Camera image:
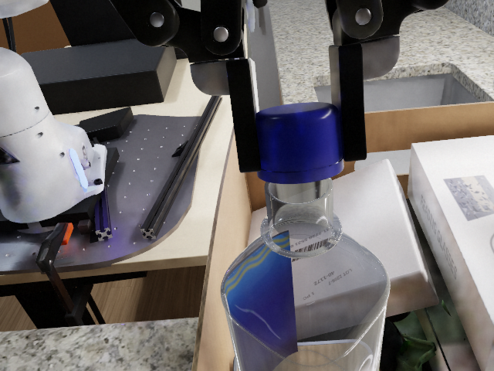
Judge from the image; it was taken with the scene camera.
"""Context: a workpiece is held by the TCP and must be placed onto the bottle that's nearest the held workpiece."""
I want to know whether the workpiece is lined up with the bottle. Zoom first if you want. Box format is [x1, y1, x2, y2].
[190, 50, 380, 240]
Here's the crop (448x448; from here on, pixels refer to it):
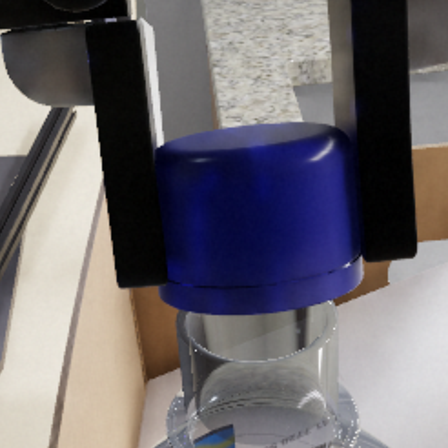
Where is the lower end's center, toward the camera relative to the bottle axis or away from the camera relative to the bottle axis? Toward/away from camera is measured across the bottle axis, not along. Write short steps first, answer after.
Lower end at (259, 283), bottle at (256, 317)
Gap along the axis ≈ 7.3 mm
Pushed straight on, it lands at (261, 323)
Its miss has a component of 5.8 px toward the camera
Scale that way ≈ 3.77 px/mm
Offset = 5.8 / 3.77 = 1.5 mm
Final answer: Toward
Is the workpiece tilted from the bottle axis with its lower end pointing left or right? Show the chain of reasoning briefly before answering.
Lower end at (259, 283)
20 mm back along its center line: (247, 151)
If it were straight, that would be at (253, 164)
The difference has a component of 5.6 px left
At about 7.12 px/mm, that's 5.6 / 7.12 = 0.8 mm
Its top leans asin(0.8 / 20) = 2° that way, so its lower end points right
Final answer: Right
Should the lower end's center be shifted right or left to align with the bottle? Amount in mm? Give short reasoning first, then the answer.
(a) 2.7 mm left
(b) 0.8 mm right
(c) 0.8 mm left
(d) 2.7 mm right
Lower end at (259, 283), bottle at (256, 317)
Gap along the axis ≈ 7.3 mm
Pushed straight on, it lands at (261, 323)
Its miss has a component of 5.0 px right
Scale that way ≈ 6.48 px/mm
Offset = 5.0 / 6.48 = 0.8 mm
Final answer: c
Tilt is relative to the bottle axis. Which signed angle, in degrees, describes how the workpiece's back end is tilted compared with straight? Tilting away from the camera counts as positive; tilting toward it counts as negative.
+18°
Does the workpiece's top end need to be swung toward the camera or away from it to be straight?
The top end needs to be swung toward the camera.
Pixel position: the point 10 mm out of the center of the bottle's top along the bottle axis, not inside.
(253, 263)
